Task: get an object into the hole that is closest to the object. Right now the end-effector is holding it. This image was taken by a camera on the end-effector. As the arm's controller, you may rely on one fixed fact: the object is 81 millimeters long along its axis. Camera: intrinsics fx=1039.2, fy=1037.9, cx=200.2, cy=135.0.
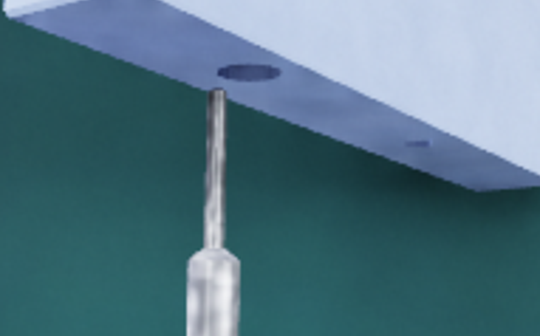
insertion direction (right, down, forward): [0.02, -0.98, 0.21]

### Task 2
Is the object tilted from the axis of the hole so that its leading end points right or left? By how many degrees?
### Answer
right, 1 degree
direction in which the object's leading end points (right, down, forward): [0.02, -1.00, 0.08]
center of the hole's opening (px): (249, 72)
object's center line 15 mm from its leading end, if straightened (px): (215, 221)
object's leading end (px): (217, 88)
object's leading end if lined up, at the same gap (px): (249, 99)
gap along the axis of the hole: 3 mm
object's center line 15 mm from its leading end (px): (214, 222)

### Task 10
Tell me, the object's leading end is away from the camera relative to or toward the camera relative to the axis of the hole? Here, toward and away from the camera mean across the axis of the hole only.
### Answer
toward

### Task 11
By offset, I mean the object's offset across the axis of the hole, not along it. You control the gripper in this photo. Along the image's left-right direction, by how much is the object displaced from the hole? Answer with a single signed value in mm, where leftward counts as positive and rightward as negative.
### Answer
+4 mm

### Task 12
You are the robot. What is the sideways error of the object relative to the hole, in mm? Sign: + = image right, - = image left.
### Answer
-4 mm

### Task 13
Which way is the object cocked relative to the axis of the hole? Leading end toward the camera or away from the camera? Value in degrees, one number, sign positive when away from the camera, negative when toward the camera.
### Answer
-8
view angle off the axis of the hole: 74 degrees
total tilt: 8 degrees
